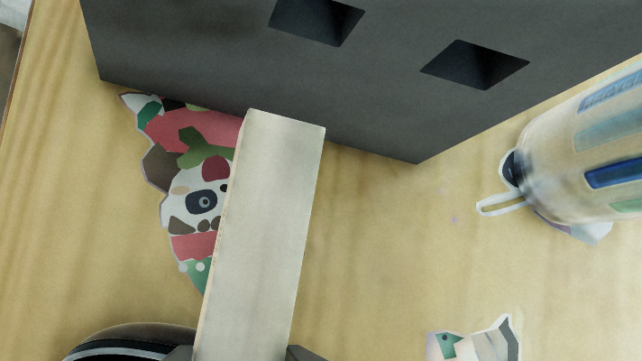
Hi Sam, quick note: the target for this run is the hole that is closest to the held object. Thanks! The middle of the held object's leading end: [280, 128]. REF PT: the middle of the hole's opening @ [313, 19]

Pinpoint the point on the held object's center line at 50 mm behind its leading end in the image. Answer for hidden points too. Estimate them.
[249, 286]
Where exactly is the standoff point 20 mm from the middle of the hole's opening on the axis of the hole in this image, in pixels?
[302, 73]
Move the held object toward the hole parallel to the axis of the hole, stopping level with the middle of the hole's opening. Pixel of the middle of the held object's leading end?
[305, 3]
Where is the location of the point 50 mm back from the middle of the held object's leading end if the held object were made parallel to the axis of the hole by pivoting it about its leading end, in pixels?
[249, 286]
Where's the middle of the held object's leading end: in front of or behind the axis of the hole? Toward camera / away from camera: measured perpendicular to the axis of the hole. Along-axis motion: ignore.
In front
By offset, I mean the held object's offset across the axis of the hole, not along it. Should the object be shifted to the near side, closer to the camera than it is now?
No
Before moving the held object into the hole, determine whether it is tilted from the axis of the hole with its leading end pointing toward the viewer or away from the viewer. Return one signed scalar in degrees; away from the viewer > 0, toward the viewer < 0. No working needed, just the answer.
1.7
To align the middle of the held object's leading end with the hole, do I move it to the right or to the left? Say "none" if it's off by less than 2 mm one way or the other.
Right
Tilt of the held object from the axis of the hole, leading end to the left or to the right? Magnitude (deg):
Left, 0.1 deg
